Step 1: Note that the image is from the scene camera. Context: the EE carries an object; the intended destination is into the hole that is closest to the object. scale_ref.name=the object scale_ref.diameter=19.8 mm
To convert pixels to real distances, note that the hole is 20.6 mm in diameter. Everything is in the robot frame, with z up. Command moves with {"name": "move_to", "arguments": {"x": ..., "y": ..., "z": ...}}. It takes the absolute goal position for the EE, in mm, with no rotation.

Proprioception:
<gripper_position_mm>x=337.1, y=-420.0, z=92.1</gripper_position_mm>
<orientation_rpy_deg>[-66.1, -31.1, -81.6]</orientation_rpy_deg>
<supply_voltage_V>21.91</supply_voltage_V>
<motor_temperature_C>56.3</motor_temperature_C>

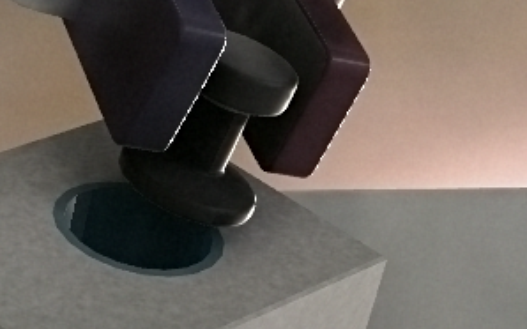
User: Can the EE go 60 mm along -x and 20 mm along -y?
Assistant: {"name": "move_to", "arguments": {"x": 277.1, "y": -440.0, "z": 92.1}}
